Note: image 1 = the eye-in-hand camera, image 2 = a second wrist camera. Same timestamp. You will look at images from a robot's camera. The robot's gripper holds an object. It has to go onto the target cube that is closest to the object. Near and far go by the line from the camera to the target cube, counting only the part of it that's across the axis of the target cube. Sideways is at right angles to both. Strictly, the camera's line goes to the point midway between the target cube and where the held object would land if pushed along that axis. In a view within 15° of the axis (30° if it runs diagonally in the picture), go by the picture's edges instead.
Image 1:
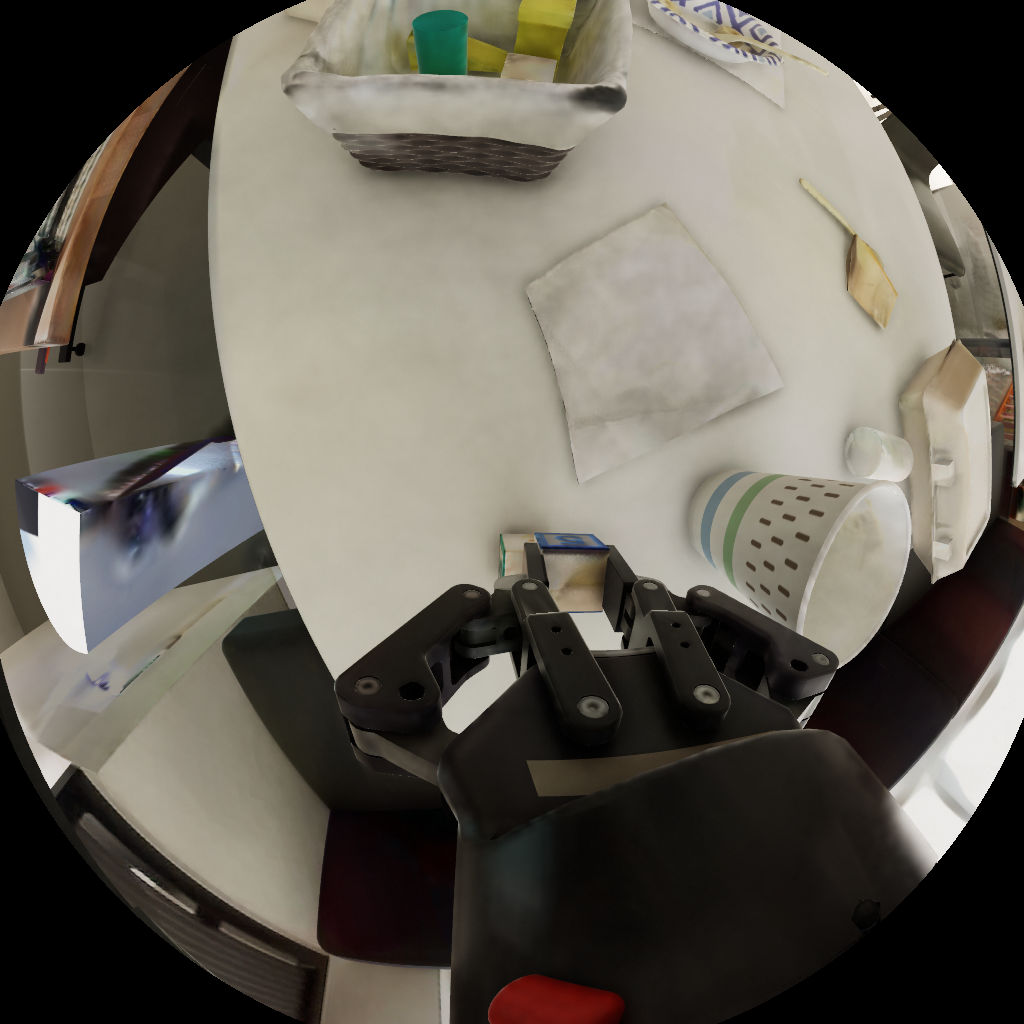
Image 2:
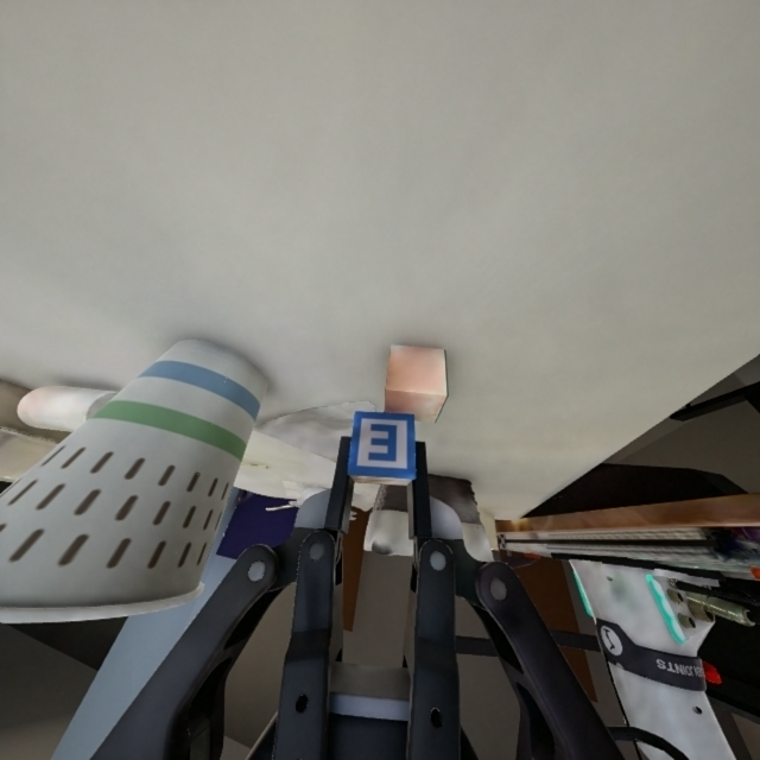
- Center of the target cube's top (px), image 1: (531, 578)
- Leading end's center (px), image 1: (562, 562)
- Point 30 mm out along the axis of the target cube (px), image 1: (541, 608)
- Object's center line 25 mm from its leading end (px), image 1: (571, 578)
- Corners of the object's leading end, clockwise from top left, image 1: (533, 532), (593, 533), (588, 590), (530, 589)
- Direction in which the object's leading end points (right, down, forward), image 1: [-0.04, -0.15, 0.99]
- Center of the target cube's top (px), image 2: (412, 408)
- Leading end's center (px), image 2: (384, 422)
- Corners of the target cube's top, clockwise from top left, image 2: (384, 389), (449, 395), (436, 423), (383, 417)
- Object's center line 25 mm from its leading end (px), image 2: (381, 473)
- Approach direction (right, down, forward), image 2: [0.12, -0.81, 0.58]
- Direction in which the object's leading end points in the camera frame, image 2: [0.06, -0.86, 0.50]
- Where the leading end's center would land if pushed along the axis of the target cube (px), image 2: (385, 414)
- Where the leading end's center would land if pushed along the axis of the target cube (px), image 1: (560, 558)
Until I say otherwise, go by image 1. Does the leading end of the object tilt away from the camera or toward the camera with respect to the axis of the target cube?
Away
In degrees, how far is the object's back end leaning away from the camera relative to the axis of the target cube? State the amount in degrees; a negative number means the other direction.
-7
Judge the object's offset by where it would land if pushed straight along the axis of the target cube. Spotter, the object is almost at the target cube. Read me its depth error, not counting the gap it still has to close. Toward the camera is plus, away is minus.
+3.3 mm
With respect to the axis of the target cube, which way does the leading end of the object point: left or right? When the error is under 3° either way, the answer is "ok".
ok
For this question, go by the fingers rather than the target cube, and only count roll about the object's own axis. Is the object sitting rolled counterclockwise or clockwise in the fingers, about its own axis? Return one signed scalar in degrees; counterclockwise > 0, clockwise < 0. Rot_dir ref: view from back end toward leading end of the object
0
